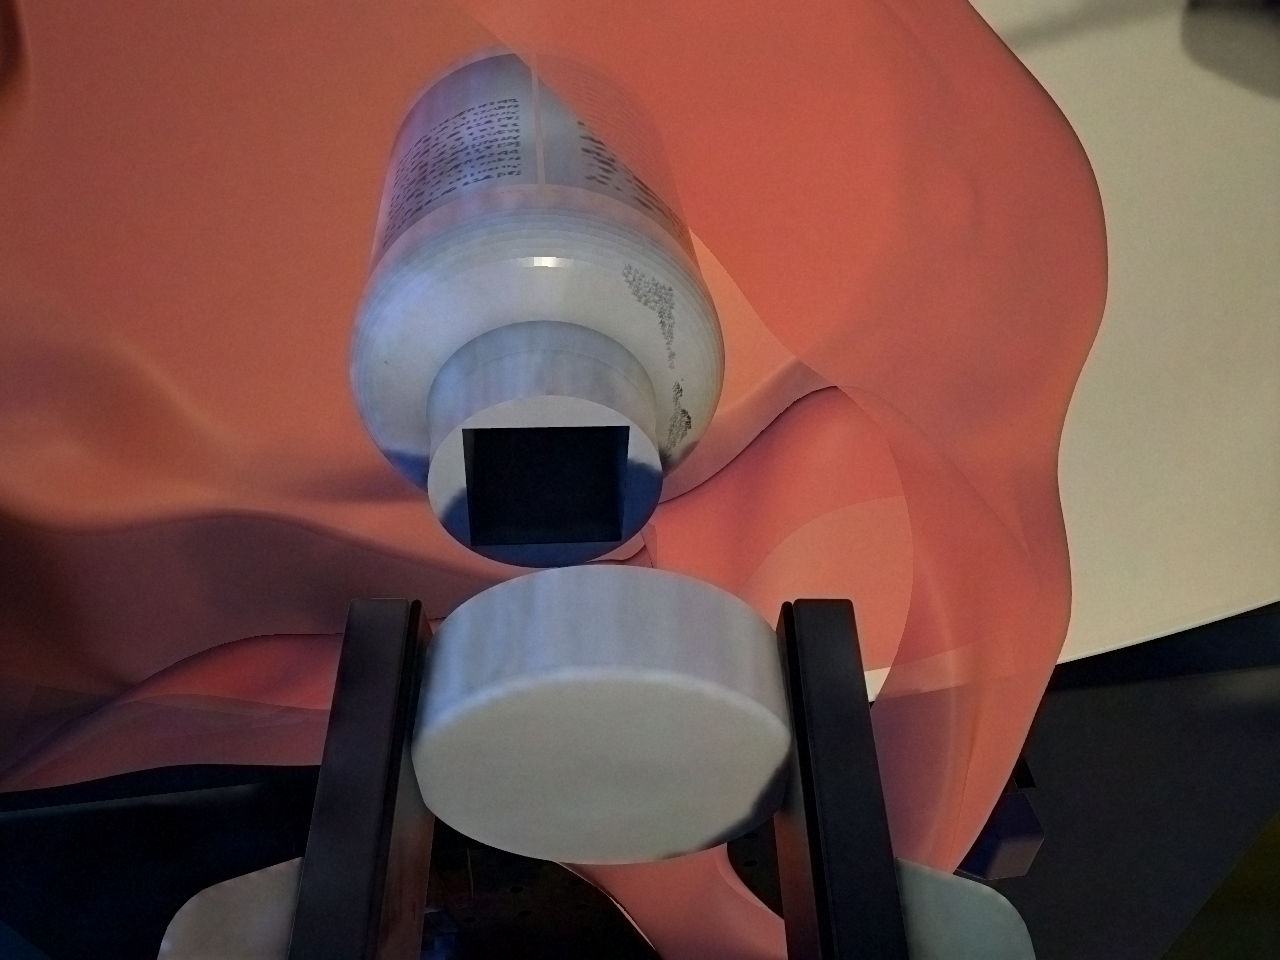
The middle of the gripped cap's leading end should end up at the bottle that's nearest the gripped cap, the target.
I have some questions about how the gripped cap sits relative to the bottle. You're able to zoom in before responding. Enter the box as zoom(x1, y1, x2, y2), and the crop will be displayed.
zoom(220, 210, 890, 880)
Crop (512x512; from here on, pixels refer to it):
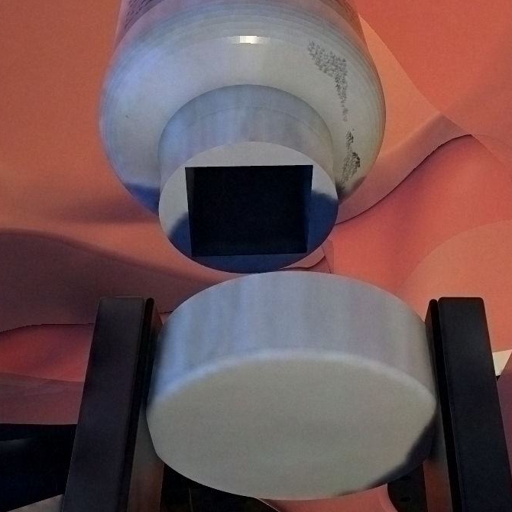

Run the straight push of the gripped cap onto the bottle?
No. Swing the gripped cap's tail end 5° right and 2° to the near side, pivoting on its leading end. Move the gripped cap 6 mm left. Then slide it straight on.
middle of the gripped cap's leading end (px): (295, 359)
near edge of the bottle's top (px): (243, 141)
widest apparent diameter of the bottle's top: 179 px
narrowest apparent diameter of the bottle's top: 130 px
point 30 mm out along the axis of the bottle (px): (255, 354)
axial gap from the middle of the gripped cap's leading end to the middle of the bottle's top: 31 mm
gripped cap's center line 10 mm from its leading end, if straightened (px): (300, 421)
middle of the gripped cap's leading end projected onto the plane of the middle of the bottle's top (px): (282, 211)
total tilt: 5°
